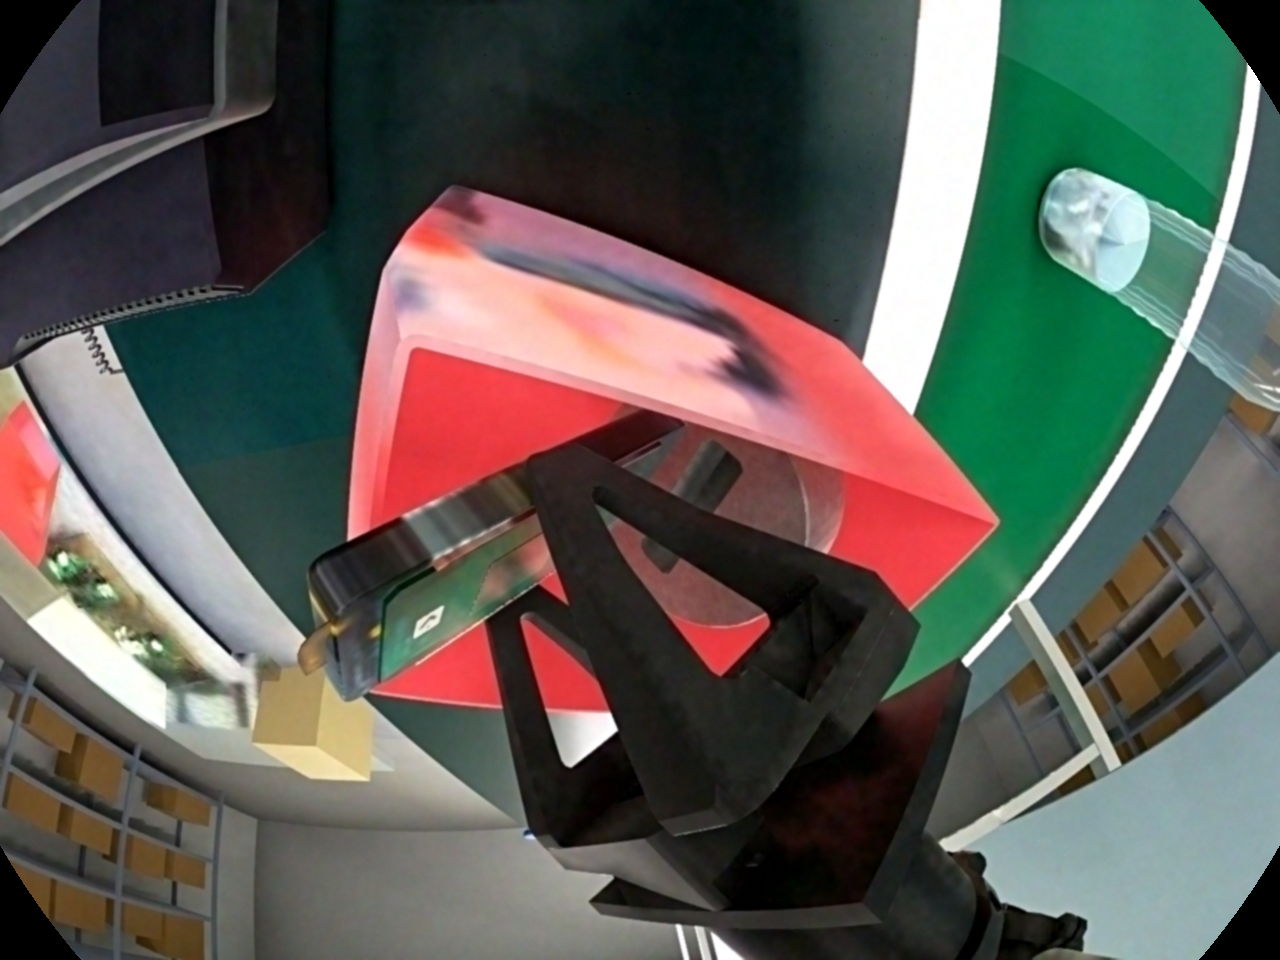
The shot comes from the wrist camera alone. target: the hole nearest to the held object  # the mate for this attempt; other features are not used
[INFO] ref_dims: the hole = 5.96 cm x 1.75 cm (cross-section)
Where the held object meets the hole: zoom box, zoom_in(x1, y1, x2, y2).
zoom_in(140, 170, 860, 890)
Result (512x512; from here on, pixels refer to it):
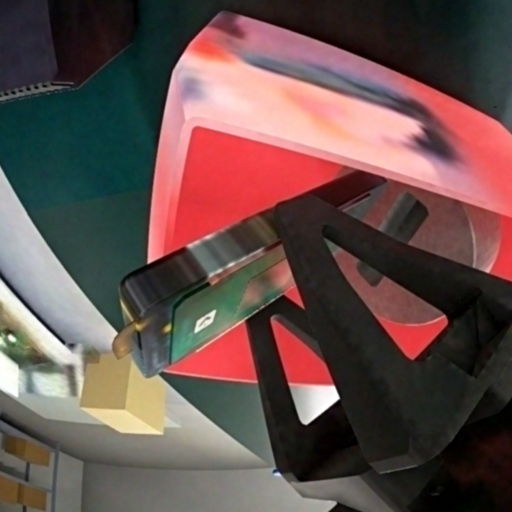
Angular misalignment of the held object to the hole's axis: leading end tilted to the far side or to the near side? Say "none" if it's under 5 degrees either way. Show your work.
If it were straight, the held object would be seen about 42° from end-on
It's seen about 41° from end-on
Its back end leans 42 - 41 = 1° to the near side, so its leading end points to the far side
=> none
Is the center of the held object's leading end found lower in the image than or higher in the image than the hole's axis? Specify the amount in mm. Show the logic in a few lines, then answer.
Leading end at [354, 212], hole at [388, 242]
Gap along the axis ≈ 18.9 mm
Pushed straight in, it lands at [378, 204]
Its miss has a component of 39.4 px toward the top of the picture
Scale that way ≈ 1.97 px/mm
Offset = 39.4 / 1.97 = 20.0 mm
=> higher, 20.0 mm
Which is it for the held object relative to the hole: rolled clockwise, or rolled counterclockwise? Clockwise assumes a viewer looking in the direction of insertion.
clockwise
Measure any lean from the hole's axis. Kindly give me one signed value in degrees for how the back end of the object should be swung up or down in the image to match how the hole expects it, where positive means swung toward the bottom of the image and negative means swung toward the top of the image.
-7°
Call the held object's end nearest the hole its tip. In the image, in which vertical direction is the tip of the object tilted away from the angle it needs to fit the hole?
Up
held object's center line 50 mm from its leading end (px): [277, 256]
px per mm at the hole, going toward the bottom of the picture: 2.0
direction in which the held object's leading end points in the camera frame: [0.57, -0.34, 0.75]
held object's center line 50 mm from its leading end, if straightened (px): [269, 241]
